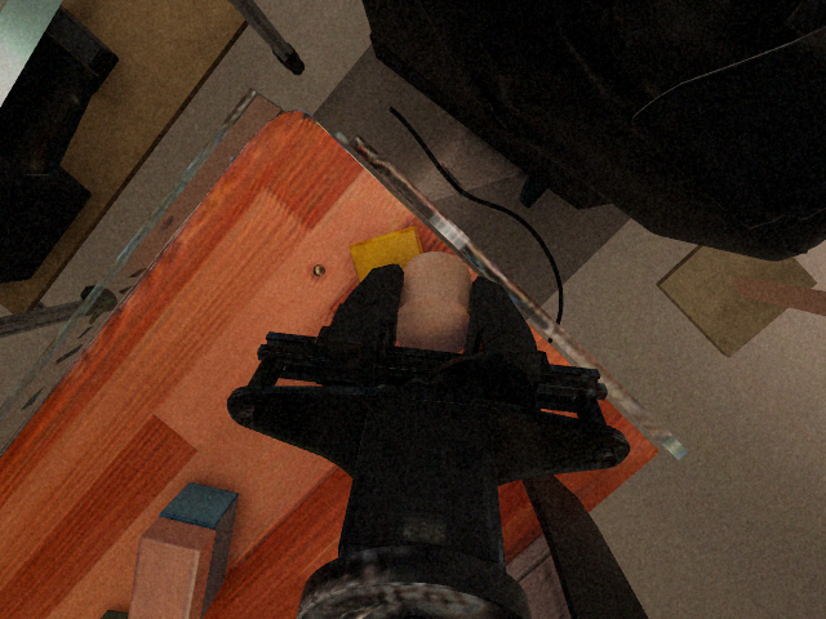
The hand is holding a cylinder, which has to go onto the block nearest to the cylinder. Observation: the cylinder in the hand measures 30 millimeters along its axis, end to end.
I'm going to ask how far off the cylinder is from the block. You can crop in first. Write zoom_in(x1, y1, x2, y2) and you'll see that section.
zoom_in(280, 140, 610, 470)
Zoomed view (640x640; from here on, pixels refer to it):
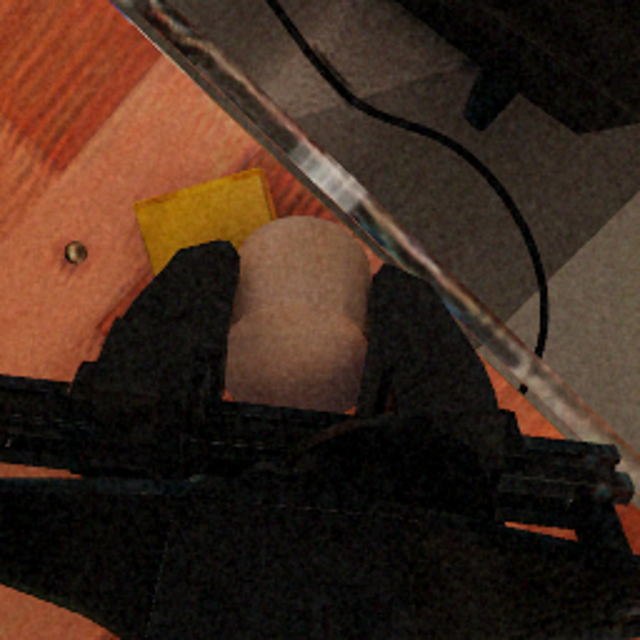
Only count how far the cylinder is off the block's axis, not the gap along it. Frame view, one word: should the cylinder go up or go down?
up
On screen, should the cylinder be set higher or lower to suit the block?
higher
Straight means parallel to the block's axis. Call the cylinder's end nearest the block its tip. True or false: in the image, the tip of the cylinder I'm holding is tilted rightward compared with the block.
True
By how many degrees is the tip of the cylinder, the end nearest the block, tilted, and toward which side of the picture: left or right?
2° to the right
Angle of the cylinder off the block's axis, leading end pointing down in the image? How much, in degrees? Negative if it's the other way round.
-26
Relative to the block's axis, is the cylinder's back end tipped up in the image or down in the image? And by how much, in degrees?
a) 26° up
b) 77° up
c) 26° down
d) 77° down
c
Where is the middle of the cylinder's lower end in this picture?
[301, 275]
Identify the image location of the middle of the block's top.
[212, 247]
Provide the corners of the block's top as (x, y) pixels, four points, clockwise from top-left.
[130, 203], [259, 166], [293, 290], [166, 324]
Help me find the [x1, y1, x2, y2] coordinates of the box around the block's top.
[130, 166, 293, 324]
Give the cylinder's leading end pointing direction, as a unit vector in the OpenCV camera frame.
[0.08, -0.60, 0.80]
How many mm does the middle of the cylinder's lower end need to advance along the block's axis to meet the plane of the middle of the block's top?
Hard to tell when looking along the axis: probably 0 to 17 mm. A side view would settle it.
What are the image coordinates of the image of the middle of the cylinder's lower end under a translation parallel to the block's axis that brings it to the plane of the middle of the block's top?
[300, 270]
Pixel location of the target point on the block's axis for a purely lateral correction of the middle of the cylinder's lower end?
[208, 251]
